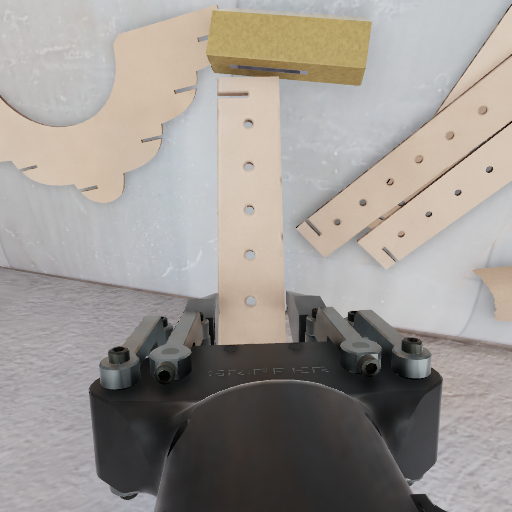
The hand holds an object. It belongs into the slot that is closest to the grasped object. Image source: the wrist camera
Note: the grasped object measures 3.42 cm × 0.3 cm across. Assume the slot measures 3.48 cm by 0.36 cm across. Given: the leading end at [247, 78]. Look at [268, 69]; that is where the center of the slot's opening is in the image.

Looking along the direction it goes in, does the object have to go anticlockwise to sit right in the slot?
Yes
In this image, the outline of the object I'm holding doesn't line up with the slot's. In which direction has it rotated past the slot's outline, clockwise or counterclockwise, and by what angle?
Clockwise, 6°.
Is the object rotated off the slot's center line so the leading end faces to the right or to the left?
Left
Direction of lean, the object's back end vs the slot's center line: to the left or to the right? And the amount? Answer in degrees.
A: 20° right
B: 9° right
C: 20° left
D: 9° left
B
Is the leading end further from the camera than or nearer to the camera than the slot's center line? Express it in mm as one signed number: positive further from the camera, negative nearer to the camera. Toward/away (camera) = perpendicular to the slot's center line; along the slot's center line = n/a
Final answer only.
5
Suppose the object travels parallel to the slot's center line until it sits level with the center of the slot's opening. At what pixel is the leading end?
[249, 70]
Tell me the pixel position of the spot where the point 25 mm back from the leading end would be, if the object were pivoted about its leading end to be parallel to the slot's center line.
[241, 122]
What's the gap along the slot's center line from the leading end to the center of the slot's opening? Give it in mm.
5 mm
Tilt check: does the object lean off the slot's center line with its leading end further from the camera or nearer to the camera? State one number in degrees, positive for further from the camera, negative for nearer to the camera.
6
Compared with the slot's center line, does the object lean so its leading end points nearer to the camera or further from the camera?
Further
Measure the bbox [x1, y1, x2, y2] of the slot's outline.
[236, 65, 300, 73]
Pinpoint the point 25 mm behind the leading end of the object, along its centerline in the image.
[248, 120]
